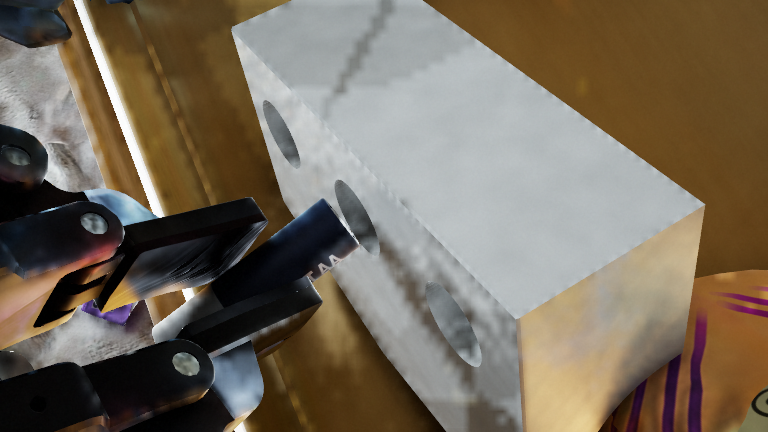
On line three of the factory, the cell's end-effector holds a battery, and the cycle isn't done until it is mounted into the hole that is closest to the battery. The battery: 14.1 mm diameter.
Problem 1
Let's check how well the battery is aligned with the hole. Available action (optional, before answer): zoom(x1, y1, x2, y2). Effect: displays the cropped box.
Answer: zoom(180, 120, 400, 340)
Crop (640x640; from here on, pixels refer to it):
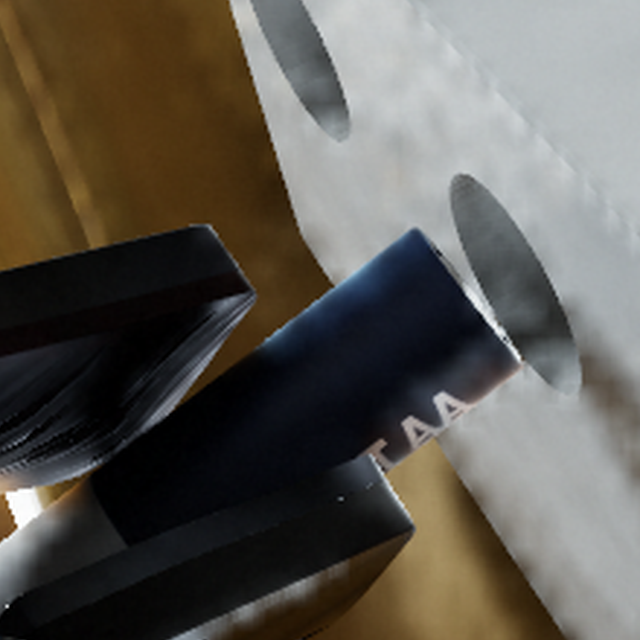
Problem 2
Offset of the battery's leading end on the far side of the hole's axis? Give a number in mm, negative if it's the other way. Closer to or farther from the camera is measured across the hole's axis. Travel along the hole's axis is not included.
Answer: -2.1
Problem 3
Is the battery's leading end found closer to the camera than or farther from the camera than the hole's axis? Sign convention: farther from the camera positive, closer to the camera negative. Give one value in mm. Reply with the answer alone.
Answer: -2.1
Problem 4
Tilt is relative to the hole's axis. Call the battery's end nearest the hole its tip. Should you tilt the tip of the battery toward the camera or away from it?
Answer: away
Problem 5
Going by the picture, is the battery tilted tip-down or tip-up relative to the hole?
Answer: tip-up
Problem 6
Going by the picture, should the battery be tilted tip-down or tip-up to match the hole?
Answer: tip-down
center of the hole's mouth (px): [513, 285]
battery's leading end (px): [473, 293]
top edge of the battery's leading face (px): [418, 222]
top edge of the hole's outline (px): [454, 174]
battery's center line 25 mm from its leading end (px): [221, 487]
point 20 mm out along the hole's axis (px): [294, 402]
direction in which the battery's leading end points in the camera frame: [0.79, -0.61, 0.00]
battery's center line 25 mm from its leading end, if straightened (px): [191, 444]
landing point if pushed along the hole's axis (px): [514, 271]
